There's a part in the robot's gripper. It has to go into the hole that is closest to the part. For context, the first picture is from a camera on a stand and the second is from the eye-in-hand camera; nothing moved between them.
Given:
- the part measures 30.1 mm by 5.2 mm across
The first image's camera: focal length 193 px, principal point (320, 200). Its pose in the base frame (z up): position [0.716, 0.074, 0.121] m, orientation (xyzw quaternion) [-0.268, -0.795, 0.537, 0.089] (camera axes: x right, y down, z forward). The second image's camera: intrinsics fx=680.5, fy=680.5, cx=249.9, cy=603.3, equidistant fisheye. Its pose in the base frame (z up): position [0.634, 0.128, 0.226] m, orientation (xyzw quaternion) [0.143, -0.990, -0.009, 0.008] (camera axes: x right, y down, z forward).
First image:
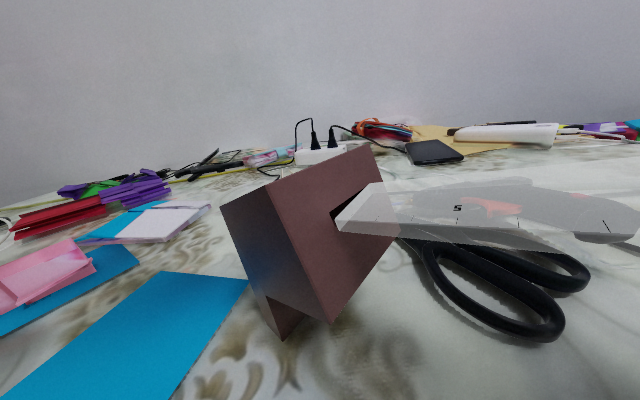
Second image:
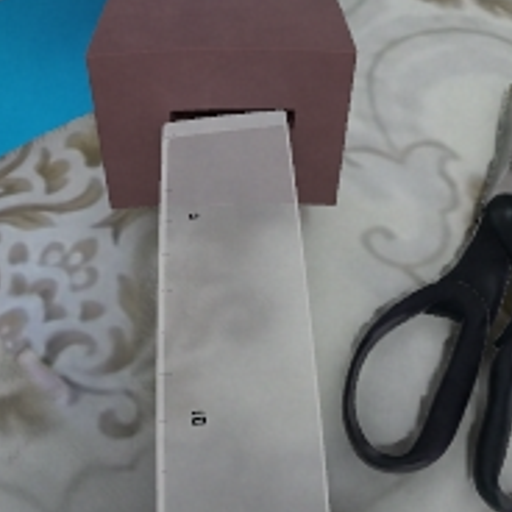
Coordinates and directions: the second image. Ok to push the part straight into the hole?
No. Swing the part's back end 8° towards the camera, pivoting on its leading end. Roll it 7° clockwise, as seen from its back end. Move the part 1.9 mm right. Then push it straight in.
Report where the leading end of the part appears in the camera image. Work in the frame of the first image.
(355, 204)
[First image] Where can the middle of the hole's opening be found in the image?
(354, 203)
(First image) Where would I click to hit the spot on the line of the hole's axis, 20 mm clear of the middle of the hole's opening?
(399, 194)
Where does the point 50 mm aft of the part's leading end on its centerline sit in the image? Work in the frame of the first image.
(538, 201)
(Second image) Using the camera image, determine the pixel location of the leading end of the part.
(224, 122)
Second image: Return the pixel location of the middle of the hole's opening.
(232, 118)
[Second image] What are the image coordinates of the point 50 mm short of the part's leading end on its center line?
(231, 268)
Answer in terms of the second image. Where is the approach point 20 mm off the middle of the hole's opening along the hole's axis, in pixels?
(233, 159)
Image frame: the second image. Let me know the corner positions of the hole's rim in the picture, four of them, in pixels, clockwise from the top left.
(169, 110), (295, 109), (294, 129), (170, 130)
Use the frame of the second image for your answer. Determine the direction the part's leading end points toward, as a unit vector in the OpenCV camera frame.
[-0.05, -0.98, 0.18]
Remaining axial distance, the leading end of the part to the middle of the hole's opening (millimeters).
1.7 mm
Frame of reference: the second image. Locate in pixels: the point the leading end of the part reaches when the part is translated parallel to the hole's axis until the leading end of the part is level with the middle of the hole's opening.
(224, 119)
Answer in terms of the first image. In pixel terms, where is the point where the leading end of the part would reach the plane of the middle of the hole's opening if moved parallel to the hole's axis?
(351, 205)
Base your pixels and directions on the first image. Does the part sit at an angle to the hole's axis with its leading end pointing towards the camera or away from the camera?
Towards
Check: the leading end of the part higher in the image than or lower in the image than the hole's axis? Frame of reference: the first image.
Lower
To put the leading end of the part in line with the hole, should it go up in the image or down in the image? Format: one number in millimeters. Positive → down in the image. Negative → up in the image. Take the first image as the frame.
-0.7
